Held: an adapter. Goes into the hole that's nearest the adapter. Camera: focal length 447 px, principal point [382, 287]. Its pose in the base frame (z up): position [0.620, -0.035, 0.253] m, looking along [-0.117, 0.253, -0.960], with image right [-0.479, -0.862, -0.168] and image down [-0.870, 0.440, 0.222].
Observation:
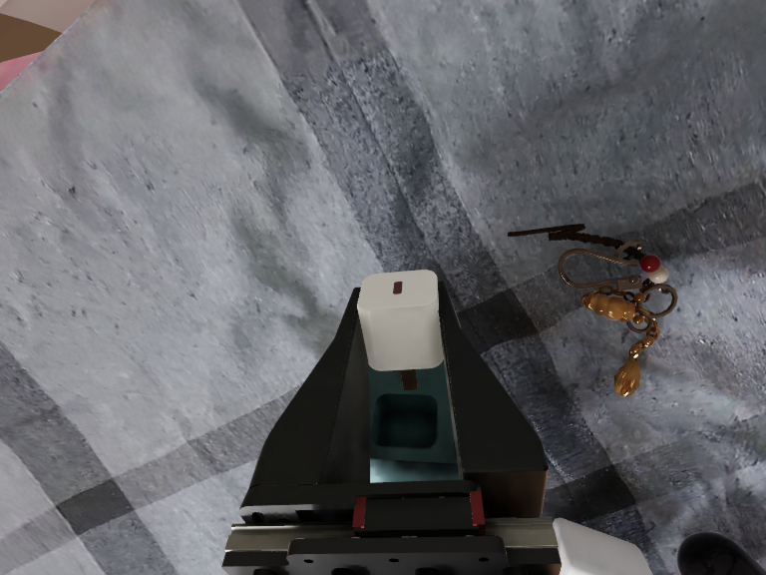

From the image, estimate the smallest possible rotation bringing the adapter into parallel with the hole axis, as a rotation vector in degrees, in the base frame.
[-5, -13, -1]

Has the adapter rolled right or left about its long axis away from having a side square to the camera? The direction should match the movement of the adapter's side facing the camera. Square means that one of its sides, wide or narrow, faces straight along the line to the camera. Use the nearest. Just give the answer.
left

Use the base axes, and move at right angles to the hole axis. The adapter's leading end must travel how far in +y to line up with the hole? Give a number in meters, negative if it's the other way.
0.0057
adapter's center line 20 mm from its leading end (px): [405, 340]

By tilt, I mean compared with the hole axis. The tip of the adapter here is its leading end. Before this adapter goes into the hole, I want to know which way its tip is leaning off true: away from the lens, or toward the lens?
Toward the lens

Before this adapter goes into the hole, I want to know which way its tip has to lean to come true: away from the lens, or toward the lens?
Away from the lens
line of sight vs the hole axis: 29 deg
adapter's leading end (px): [410, 378]

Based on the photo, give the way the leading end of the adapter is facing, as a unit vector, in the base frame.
[-0.86, 0.38, -0.33]

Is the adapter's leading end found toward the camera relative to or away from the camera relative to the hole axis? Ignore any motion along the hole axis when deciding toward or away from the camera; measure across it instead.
away

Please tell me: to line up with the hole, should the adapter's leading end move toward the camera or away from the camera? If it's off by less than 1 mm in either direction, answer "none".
toward
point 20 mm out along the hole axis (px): [399, 395]
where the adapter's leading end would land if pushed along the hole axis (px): [415, 403]

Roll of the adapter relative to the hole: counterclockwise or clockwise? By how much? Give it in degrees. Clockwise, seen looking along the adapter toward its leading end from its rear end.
counterclockwise, 4 deg

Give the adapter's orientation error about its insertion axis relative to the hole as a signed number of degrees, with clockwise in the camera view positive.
-4°

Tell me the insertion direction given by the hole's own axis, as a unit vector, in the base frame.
[-0.75, 0.36, -0.55]
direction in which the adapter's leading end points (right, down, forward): [0.14, 0.85, 0.51]

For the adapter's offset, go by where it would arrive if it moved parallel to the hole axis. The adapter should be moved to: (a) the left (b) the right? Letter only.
a
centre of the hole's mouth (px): [404, 419]
